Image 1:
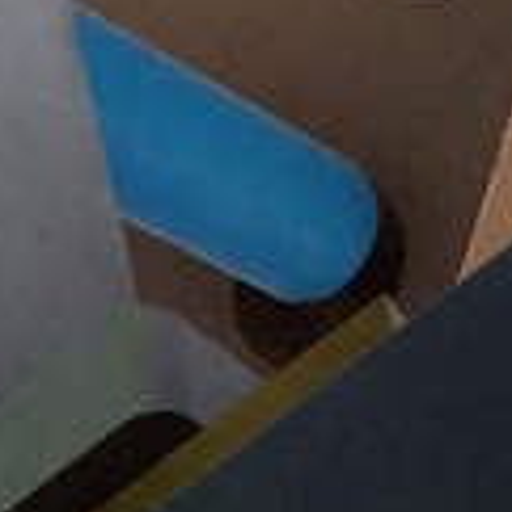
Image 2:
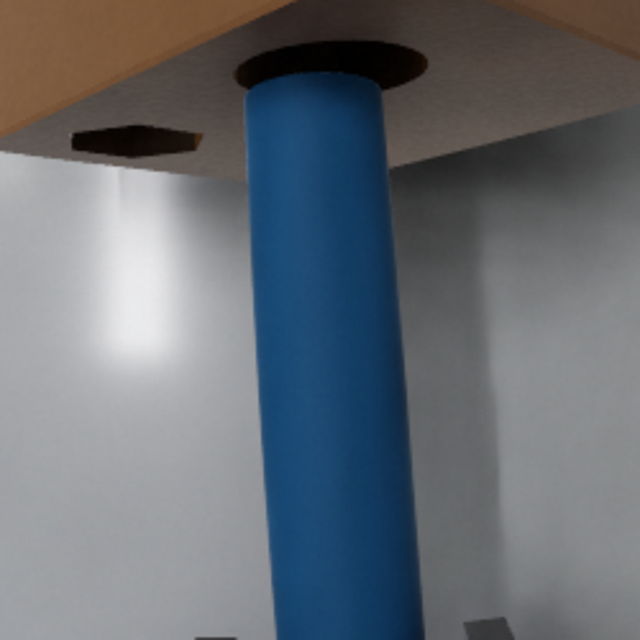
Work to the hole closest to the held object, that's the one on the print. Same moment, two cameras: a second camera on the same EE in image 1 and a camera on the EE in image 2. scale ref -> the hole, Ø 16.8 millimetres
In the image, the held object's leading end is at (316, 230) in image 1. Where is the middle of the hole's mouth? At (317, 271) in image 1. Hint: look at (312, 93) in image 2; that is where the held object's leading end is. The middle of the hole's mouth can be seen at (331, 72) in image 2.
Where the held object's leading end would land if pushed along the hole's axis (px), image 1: (324, 235)
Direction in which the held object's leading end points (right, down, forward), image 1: [0.64, 0.39, 0.66]
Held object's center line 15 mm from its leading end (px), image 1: (200, 167)
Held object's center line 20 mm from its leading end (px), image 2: (327, 319)
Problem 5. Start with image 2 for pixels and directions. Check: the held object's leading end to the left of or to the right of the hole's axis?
Left
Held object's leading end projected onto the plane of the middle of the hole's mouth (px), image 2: (312, 82)
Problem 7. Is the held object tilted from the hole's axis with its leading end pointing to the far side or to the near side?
Far side
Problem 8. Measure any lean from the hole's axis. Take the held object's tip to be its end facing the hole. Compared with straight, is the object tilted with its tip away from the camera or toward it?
It's tilted with its tip away from the camera.
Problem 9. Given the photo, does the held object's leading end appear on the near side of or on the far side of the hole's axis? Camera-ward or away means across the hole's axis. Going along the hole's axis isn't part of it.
Far side
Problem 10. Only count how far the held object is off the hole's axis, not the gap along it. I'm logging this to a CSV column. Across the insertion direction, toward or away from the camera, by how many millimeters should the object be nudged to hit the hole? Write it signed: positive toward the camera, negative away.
3
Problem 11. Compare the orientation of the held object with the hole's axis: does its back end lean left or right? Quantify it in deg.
0 degrees
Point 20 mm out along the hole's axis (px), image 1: (158, 180)
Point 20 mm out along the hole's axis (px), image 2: (346, 305)
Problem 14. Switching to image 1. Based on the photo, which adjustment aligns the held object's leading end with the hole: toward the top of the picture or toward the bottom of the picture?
Down
